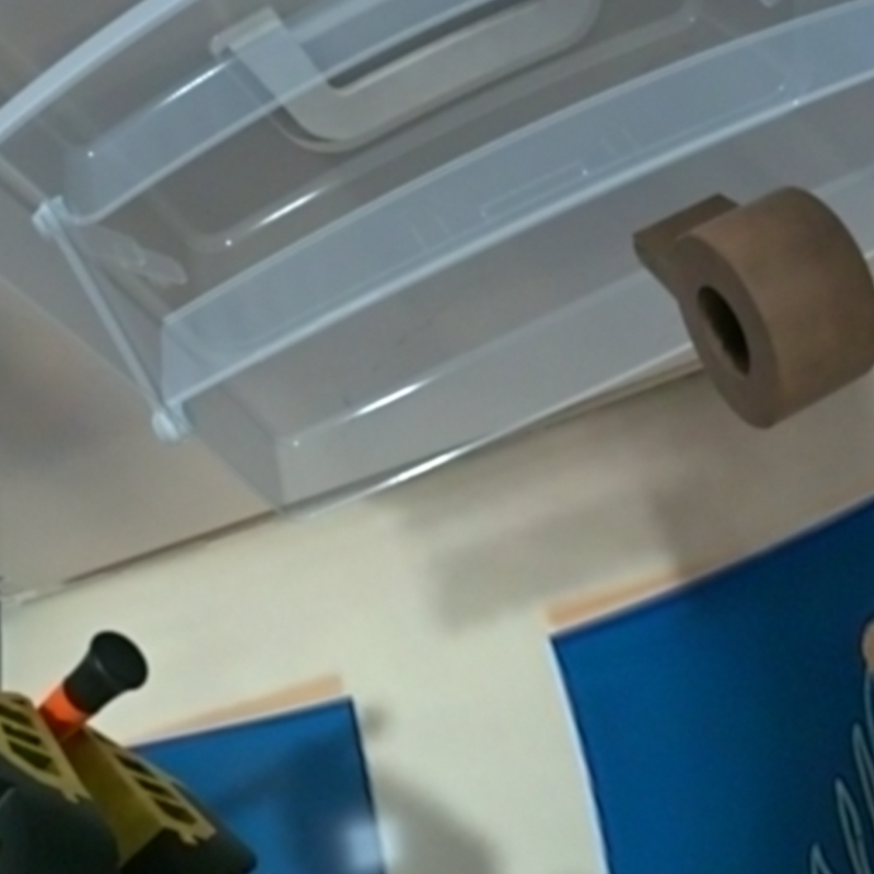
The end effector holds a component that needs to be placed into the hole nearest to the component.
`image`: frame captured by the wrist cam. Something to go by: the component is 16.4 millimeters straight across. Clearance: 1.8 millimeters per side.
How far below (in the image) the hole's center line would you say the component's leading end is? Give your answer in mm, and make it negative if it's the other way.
11.6

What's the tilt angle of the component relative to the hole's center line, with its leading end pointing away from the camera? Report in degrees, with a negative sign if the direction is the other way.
-4

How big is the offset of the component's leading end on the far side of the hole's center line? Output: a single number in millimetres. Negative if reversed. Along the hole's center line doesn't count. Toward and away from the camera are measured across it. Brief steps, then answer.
Leading end at (122, 656), hole at (723, 332)
Gap along the axis ≈ 149.5 mm
Pushed straight in, it lands at (768, 378)
Its miss has a component of 22.7 px toward the camera
Scale that way ≈ 1.95 px/mm
Offset = 22.7 / 1.95 = 11.6 mm
Answer: -11.6

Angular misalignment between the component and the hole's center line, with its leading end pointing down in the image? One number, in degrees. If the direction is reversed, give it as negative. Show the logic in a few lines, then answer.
Leading end at (122, 656)
30 mm back along its center line: (55, 719)
If it were straight, that would be at (32, 687)
The difference has a component of 37.7 px down in the image
At about 3.83 px/mm, that's 37.7 / 3.83 = 9.8 mm
Its tail end leans asin(9.8 / 30) = 19° that way, so its leading end points up in the image
Answer: -19

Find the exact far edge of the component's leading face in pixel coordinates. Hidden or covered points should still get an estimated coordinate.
(141, 647)
